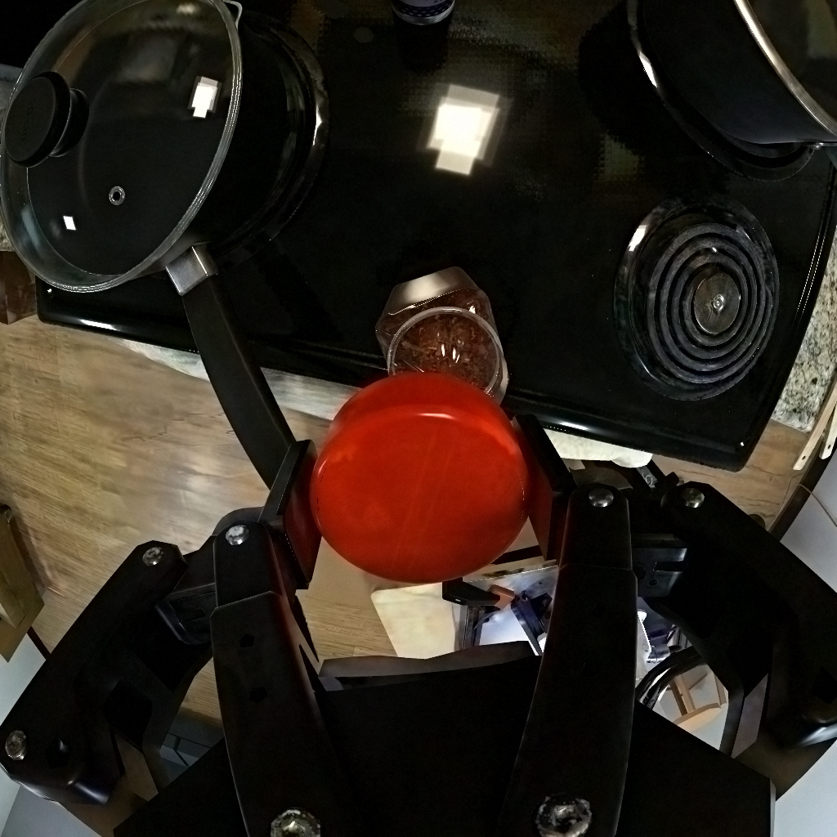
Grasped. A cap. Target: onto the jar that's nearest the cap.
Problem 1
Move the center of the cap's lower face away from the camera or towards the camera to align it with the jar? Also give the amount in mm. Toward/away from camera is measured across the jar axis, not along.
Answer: 1 mm towards
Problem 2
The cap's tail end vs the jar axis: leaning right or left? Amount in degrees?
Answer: 0.1 degrees left
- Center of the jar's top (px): [448, 380]
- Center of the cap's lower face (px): [420, 464]
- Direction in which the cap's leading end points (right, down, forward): [0.01, -0.44, 0.90]
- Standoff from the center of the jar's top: 62 mm
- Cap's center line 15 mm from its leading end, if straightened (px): [419, 496]
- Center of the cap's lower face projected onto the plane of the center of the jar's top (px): [420, 384]
